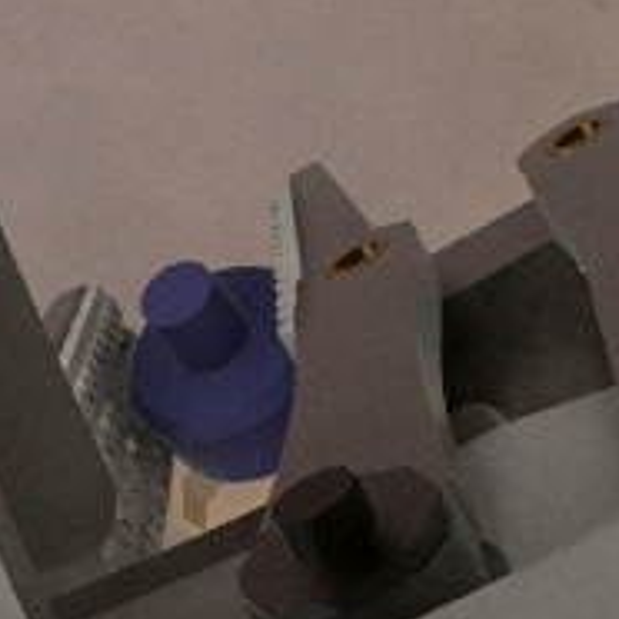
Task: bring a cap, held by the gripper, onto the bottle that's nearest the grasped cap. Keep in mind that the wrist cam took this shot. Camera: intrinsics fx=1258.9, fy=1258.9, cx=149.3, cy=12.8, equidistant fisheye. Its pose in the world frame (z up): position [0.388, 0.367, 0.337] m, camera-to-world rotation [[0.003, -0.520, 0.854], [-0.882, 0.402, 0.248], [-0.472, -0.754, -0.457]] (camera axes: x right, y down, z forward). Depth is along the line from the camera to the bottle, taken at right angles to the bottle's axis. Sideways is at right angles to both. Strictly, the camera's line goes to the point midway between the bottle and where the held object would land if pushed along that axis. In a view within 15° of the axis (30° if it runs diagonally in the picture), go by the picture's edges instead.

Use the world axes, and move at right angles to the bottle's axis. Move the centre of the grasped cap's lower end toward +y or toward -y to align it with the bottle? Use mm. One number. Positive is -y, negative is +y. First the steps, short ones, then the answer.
Move to the right ≈ -8.4 mm, along [0.43, -0.90, 0.00]
Move further from the camera ≈ -2.0 mm, along [0.90, 0.43, 0.00]
y: -8.4 × -0.9 + -2.0 × 0.43 = 6.7 mm
Final answer: -6.7

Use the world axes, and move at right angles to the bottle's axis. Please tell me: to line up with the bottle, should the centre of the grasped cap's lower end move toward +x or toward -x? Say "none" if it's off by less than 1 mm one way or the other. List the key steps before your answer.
Move to the right ≈ -8.4 mm, along [0.43, -0.90, 0.00]
Move further from the camera ≈ -2.0 mm, along [0.90, 0.43, 0.00]
x: -8.4 × 0.43 + -2.0 × 0.9 = -5.4 mm
Final answer: -x

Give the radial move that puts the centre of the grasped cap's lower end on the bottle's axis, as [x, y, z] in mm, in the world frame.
[-5.4, 6.8, 0.0]

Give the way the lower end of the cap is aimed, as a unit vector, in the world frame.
[0.08, 0.00, -1.00]

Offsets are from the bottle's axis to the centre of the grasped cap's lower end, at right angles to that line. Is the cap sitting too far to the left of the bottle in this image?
No

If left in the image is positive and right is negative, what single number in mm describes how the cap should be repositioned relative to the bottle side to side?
+8.4 mm

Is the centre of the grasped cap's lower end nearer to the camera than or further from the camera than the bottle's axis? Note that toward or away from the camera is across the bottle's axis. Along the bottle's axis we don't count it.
further

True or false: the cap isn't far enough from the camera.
False

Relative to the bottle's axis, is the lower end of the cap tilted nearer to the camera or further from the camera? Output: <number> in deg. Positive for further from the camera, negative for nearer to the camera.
4

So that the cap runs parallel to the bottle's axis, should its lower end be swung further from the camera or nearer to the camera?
nearer

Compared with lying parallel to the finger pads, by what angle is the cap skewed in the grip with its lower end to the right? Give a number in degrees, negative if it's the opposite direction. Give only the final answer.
0
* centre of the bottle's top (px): (239, 480)
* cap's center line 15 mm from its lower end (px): (203, 327)
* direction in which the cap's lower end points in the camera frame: [0.47, 0.71, 0.53]
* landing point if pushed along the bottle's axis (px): (285, 431)
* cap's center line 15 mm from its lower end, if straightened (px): (202, 319)
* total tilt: 5°
